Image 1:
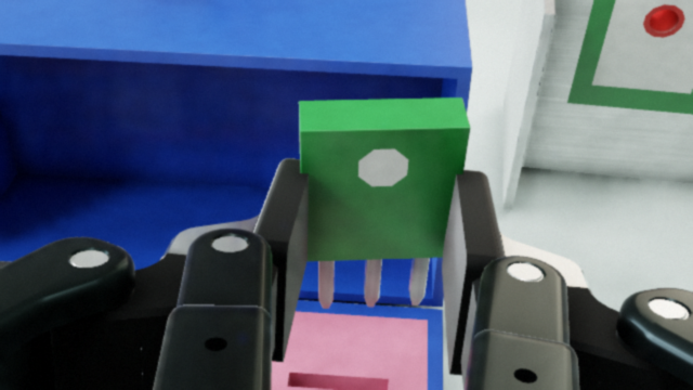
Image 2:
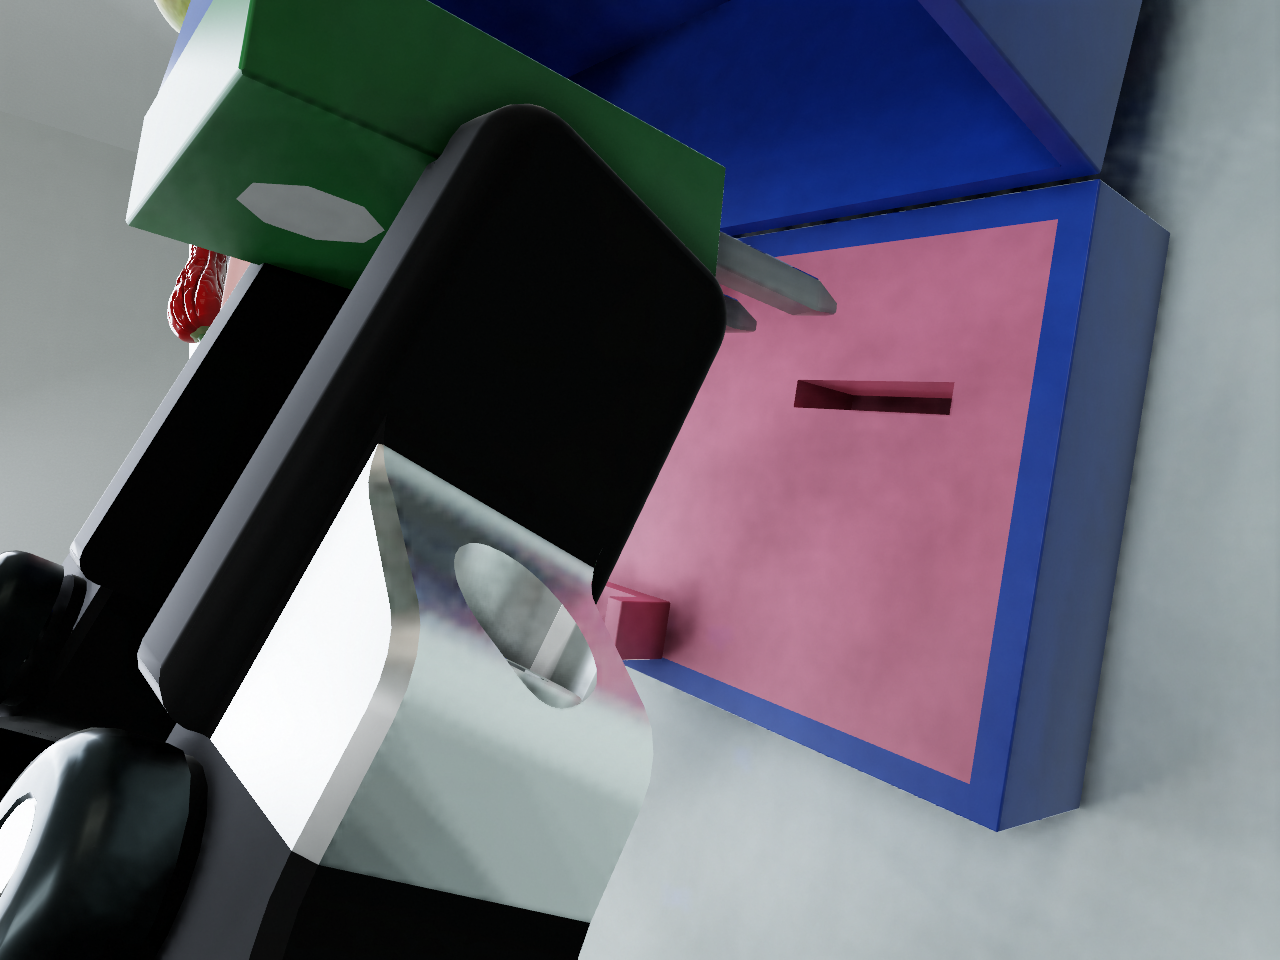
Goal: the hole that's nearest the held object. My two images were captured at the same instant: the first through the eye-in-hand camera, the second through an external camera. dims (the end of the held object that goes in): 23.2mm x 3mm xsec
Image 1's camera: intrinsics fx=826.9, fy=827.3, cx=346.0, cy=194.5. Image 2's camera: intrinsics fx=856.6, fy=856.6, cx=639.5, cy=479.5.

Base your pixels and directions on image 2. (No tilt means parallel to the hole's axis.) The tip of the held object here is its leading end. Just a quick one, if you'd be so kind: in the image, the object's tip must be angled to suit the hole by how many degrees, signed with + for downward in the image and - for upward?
-3°
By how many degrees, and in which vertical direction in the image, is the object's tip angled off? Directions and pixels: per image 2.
3° down
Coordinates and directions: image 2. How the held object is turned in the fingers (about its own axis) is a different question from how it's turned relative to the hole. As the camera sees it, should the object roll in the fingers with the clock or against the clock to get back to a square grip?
with the clock
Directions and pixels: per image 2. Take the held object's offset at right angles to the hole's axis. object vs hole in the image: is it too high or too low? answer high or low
high
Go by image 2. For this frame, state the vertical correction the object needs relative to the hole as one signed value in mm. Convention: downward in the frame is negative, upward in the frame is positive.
-4 mm
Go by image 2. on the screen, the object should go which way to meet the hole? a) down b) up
a
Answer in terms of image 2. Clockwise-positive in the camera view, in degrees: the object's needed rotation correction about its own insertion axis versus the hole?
8°
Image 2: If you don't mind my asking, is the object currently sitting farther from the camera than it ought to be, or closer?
closer
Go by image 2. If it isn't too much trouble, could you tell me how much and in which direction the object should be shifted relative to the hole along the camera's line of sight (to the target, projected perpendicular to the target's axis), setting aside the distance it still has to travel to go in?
6 mm away from the camera
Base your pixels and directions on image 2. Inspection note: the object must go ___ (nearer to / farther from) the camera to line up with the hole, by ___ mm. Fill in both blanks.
Farther from, 6 mm
